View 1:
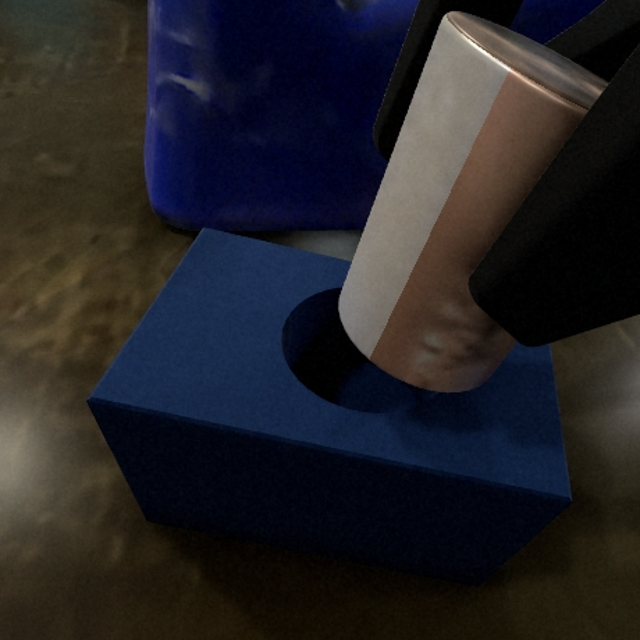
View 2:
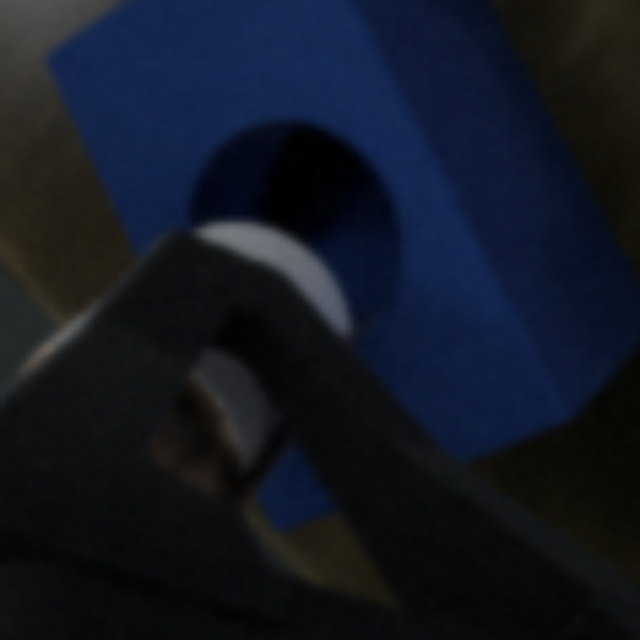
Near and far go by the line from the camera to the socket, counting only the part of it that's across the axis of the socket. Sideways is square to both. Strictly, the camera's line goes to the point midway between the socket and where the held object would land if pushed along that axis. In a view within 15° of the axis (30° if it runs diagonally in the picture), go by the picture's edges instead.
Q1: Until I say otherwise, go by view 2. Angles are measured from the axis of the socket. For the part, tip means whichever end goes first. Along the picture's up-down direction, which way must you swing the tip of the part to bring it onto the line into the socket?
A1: Downward
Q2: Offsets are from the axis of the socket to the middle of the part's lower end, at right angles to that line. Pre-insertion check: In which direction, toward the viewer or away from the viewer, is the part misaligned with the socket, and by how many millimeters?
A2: Away from the viewer, 5 mm
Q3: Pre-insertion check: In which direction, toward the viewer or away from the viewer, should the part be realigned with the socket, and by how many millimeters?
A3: Toward the viewer, 5 mm
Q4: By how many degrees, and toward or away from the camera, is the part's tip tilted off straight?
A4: 5.3 degrees, away from the camera.
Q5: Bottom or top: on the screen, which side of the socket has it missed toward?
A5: bottom
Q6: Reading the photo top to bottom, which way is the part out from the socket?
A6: Toward the bottom
